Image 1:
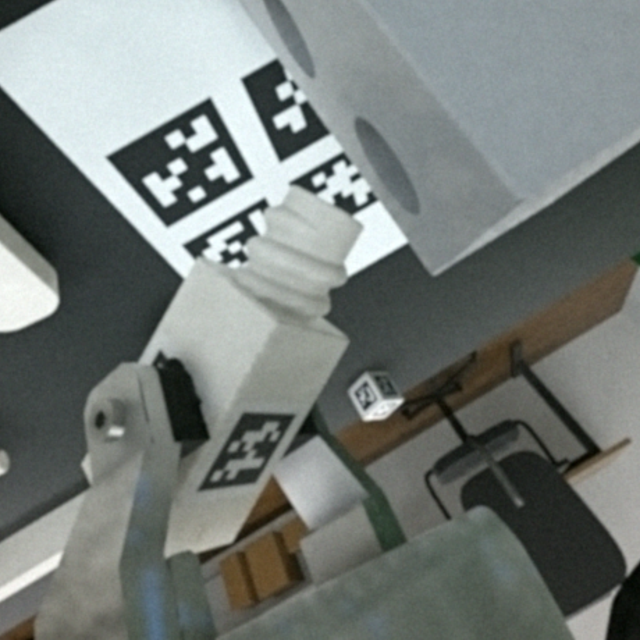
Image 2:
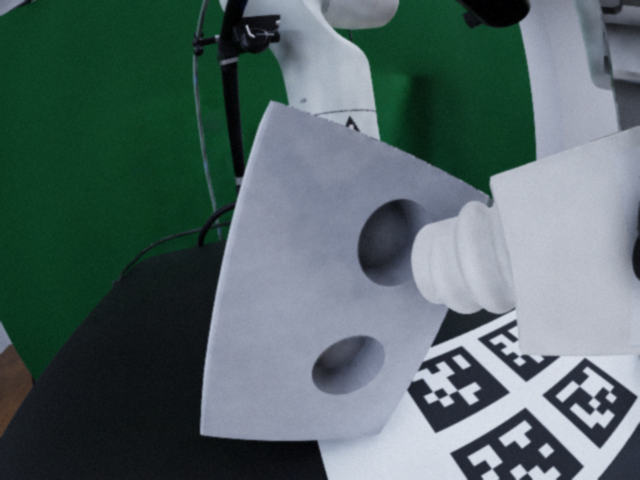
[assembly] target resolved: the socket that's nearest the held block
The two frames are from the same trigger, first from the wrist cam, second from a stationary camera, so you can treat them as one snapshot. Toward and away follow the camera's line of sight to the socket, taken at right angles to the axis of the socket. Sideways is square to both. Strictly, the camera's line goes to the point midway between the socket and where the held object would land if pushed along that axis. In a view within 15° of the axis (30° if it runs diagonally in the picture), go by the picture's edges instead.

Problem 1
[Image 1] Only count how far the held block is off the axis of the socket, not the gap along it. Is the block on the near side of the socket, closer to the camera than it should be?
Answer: No
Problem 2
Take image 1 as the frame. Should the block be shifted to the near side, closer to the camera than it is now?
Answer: Yes
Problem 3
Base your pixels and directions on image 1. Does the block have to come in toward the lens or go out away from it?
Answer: in
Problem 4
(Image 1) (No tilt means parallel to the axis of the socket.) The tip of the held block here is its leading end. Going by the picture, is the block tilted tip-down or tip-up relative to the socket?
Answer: tip-up
